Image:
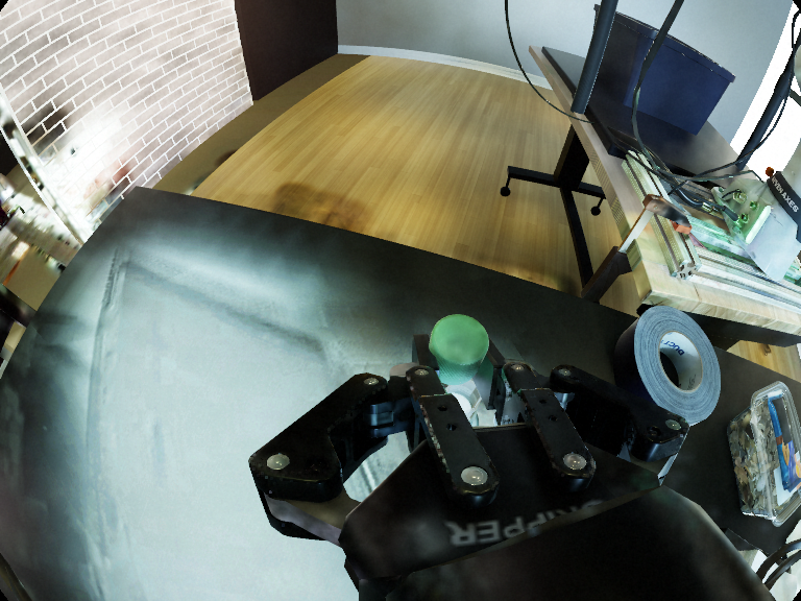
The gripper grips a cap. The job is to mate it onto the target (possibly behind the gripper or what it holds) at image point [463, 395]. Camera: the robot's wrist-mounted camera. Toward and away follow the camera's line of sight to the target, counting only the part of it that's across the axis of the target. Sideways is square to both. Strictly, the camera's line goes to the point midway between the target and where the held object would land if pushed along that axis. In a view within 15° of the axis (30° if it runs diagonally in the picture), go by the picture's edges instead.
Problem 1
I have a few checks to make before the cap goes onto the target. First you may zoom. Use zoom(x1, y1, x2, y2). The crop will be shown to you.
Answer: zoom(370, 320, 480, 430)
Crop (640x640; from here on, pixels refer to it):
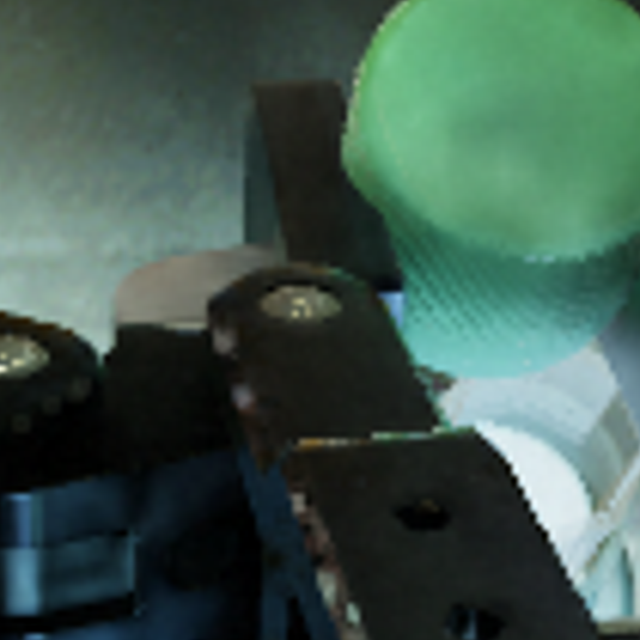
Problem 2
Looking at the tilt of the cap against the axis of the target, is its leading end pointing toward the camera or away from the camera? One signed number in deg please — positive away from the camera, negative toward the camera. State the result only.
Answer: -2
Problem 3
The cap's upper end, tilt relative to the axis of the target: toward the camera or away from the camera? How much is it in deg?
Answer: away, 2 degrees
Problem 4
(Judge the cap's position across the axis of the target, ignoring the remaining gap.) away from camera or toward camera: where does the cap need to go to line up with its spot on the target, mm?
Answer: toward camera, 4.9 mm
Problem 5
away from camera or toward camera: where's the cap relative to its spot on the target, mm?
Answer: away from camera, 4.9 mm
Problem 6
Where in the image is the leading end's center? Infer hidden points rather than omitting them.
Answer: (480, 239)
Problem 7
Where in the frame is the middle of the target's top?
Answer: (544, 437)
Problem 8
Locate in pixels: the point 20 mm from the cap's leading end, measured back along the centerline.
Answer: (523, 120)
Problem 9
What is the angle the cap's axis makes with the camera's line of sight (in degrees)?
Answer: 27 degrees
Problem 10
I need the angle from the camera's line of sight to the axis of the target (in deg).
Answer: 20 degrees
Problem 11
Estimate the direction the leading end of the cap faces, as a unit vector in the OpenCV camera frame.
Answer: [-0.03, 0.58, 0.81]
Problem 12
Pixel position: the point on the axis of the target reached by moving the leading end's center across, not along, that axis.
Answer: (594, 357)
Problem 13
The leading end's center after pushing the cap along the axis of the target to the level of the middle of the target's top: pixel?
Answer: (443, 331)
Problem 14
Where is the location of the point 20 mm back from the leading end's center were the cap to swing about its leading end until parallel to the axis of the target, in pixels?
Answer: (523, 132)
